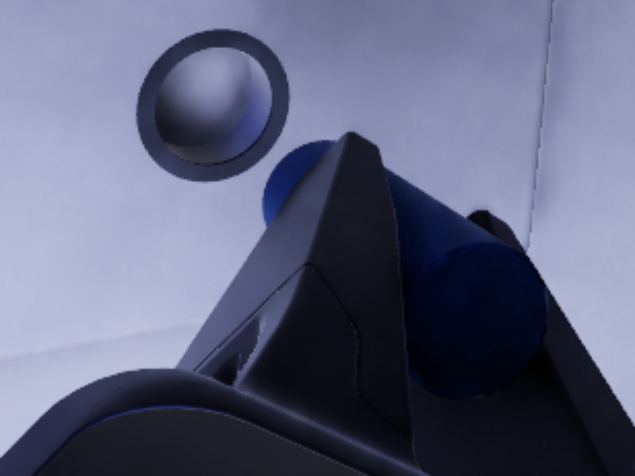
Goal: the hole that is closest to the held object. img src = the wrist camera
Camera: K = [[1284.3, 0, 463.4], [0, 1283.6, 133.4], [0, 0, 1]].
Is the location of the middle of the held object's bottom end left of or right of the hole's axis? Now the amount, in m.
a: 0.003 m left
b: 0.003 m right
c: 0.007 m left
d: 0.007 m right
d
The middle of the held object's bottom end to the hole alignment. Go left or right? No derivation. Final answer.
left
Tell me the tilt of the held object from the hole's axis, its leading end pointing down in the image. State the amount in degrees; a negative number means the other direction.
8
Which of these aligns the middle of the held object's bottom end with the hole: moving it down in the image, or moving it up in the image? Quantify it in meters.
0.008 m up
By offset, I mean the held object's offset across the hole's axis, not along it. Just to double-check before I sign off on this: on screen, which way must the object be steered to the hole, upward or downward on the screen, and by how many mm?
Upward, 8 mm
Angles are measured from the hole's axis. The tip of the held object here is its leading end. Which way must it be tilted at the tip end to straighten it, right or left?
left
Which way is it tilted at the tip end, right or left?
right
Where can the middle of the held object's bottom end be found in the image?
(321, 199)
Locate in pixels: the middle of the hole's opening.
(215, 107)
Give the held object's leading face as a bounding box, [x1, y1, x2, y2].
[261, 139, 378, 258]
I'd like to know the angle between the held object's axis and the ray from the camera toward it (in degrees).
23
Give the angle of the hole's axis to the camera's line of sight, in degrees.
27
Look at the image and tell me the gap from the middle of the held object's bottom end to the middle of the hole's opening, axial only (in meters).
0.019
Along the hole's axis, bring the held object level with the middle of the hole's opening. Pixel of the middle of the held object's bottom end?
(266, 152)
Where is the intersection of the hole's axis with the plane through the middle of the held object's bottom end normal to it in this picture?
(267, 151)
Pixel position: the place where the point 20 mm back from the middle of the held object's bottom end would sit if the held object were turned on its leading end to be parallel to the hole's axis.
(391, 259)
